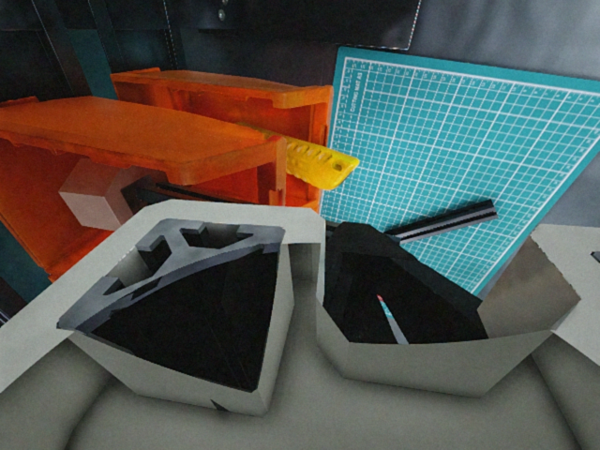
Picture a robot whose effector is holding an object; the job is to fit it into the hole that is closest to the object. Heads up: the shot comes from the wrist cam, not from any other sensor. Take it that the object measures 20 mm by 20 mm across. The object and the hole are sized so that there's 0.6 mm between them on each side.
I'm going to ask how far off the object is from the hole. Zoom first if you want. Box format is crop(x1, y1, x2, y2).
crop(100, 150, 200, 250)
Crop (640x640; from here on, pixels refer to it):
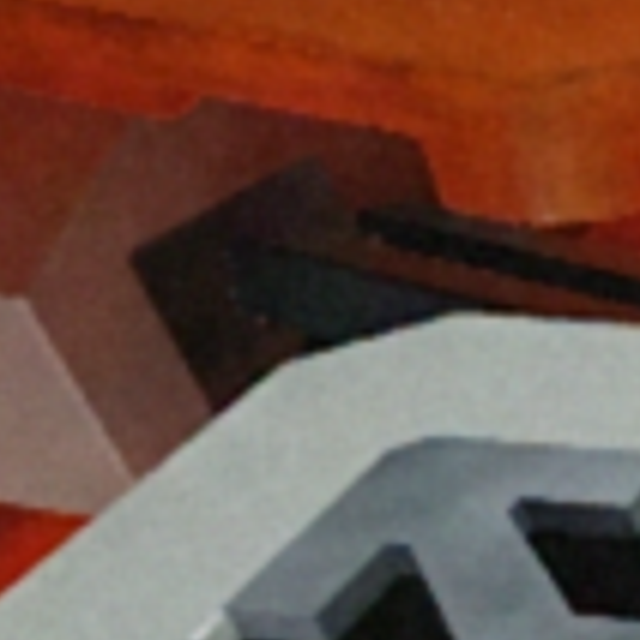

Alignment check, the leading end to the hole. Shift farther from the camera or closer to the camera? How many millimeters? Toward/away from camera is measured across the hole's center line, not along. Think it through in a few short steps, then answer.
Leading end at [341, 320], hole at [278, 302]
Gap along the axis ≈ 3.4 mm
Pushed straight in, it lands at [313, 317]
Its miss has a component of 35.8 px farther from the camera
Scale that way ≈ 9.57 px/mm
Offset = 35.8 / 9.57 = 3.7 mm
So: 3.7 mm closer

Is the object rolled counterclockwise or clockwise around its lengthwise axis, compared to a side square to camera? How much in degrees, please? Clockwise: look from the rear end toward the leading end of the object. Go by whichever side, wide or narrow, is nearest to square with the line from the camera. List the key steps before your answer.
Across its leading end, its midline runs from [328, 216] to [352, 419]
Square to the camera, that would run from [372, 219] to [309, 422]
So it's rolled about 27° counterclockwise
So: 27 deg counterclockwise

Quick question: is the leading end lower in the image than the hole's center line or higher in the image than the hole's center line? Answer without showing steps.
lower

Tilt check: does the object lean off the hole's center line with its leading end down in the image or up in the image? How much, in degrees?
7 deg up

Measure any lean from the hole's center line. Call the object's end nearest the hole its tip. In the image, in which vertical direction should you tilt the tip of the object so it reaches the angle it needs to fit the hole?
Down

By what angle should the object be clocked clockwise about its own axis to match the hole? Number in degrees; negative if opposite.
-16

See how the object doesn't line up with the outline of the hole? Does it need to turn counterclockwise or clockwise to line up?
counterclockwise

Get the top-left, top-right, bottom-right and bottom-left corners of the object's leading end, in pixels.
[225, 236], [420, 198], [439, 391], [256, 450]

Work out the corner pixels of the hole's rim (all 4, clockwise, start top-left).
[124, 253], [317, 149], [407, 343], [238, 459]

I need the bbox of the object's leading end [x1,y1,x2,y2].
[225, 198, 439, 450]

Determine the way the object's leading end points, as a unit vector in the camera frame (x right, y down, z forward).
[-0.92, -0.23, 0.33]

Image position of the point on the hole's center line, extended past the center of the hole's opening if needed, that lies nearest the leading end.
[306, 305]
